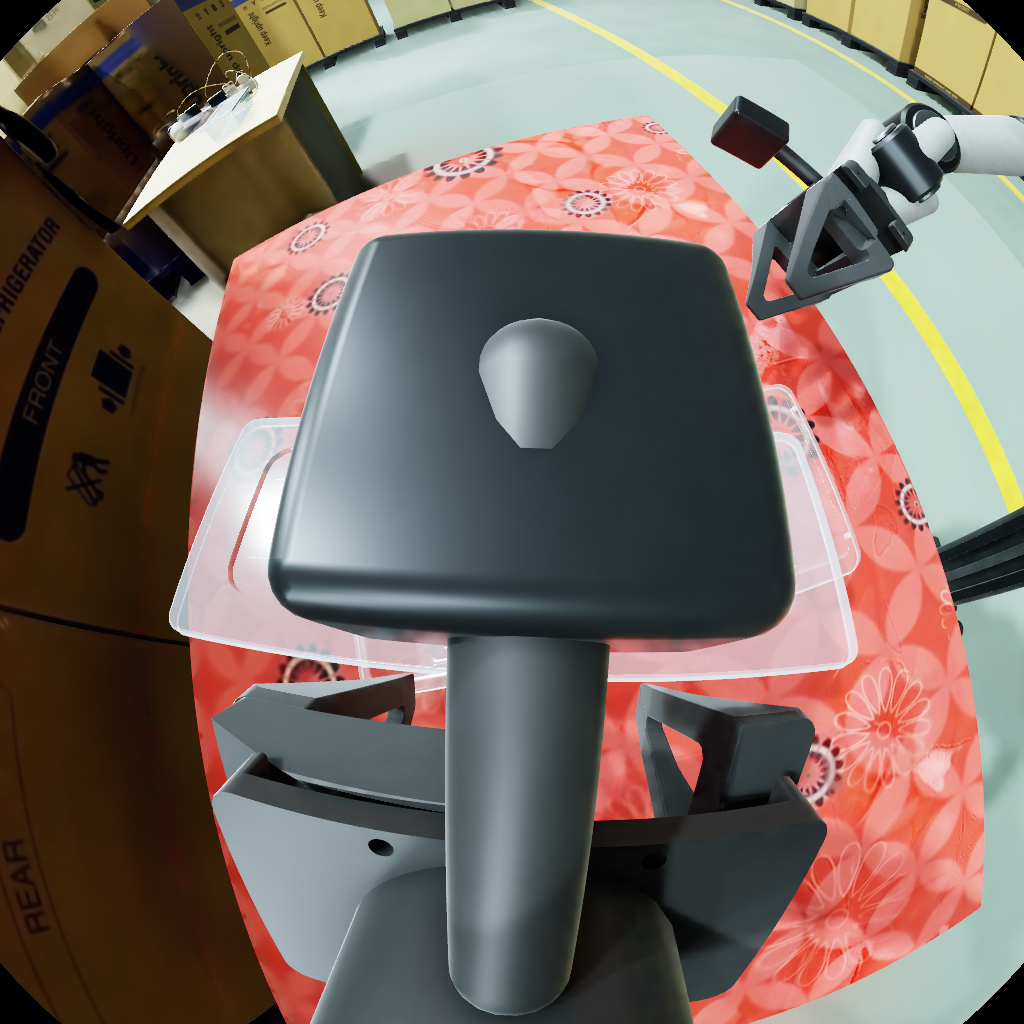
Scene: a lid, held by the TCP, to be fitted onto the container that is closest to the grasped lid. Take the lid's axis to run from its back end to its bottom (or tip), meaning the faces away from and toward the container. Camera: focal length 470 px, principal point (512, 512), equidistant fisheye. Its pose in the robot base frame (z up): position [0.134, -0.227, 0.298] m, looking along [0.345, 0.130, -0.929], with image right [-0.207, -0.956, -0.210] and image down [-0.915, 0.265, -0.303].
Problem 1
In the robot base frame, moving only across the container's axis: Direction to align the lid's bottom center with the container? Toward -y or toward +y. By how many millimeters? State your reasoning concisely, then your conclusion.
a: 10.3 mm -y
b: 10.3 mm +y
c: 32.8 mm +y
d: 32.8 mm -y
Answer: Move to the right ≈ 31.2 mm, along [-0.21, -0.98, 0.00]
Move toward the bottom of the picture ≈ -10.8 mm, along [-0.98, 0.21, 0.00]
y: 31.2 × -0.98 + -10.8 × 0.21 = -32.8 mm
=> d
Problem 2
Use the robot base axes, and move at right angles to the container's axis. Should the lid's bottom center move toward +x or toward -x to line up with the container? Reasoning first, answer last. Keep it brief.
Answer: Move to the right ≈ 31.2 mm, along [-0.21, -0.98, 0.00]
Move toward the bottom of the picture ≈ -10.8 mm, along [-0.98, 0.21, 0.00]
x: 31.2 × -0.21 + -10.8 × -0.98 = 4.0 mm
=> +x
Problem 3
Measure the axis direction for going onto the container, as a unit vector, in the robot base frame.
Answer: [0.00, 0.00, -1.00]
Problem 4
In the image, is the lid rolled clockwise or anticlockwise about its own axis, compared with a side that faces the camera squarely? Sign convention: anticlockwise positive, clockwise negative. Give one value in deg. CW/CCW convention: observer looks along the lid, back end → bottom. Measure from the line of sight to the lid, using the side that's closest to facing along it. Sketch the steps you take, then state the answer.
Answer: Across its bottom, its midline runs from (211, 518) to (825, 541)
Square to the camera, that would run from (201, 549) to (814, 510)
So it's rolled about 7° clockwise
=> -7
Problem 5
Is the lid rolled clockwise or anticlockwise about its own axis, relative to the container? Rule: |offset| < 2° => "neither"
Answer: Clockwise
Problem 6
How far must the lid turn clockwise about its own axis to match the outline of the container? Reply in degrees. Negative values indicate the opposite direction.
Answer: -14
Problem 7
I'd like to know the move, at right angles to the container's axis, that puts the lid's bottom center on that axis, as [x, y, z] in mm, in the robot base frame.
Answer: [4.0, -32.8, 0.0]
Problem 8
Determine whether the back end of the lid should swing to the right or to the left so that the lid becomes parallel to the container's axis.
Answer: Left
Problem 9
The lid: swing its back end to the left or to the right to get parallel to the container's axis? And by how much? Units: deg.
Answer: Left, 10°
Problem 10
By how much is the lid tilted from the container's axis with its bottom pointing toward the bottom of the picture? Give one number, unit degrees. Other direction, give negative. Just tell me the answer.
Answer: 14
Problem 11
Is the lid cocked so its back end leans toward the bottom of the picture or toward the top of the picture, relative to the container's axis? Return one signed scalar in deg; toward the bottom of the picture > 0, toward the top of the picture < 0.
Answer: -14
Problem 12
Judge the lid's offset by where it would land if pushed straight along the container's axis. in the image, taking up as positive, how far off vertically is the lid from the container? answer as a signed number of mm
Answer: -10.8 mm
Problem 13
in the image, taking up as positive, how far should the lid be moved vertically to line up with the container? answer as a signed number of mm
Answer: +10.8 mm
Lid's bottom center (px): (508, 532)
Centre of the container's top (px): (591, 536)
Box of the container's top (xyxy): [338, 380, 866, 699]
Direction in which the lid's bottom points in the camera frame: [0.03, 0.54, 0.84]
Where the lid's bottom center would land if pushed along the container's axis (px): (531, 560)
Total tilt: 18°
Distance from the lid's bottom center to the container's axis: 33.0 mm
